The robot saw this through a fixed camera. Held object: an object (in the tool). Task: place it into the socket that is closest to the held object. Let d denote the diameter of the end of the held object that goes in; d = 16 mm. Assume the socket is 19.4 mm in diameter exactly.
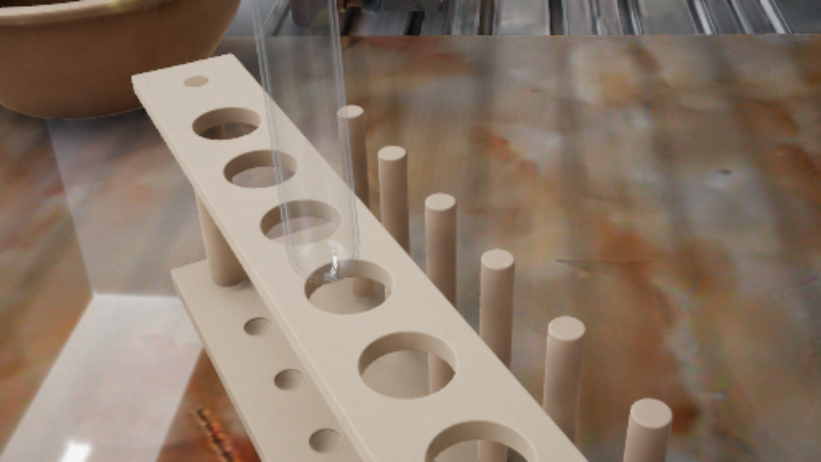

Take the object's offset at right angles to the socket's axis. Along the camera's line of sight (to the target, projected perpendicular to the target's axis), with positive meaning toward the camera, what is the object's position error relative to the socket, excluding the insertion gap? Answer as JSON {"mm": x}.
{"mm": -2}
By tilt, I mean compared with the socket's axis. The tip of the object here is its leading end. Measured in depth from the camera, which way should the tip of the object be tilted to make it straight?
Away from the camera
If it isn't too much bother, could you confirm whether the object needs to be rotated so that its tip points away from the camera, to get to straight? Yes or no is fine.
Yes
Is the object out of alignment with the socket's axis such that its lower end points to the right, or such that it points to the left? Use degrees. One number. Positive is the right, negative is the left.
1
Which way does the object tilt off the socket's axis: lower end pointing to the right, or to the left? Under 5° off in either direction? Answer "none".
none
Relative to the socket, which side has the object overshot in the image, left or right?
Left
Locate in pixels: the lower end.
(326, 277)
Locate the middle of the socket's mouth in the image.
(349, 285)
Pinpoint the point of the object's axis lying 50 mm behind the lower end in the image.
(301, 66)
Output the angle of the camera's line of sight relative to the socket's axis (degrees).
52°
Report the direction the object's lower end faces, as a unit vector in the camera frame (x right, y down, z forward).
[0.05, 0.85, 0.53]
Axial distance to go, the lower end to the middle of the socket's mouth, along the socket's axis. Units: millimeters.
1 mm
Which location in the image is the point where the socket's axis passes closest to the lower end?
(348, 280)
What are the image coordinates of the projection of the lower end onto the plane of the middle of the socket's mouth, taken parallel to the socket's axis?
(327, 283)
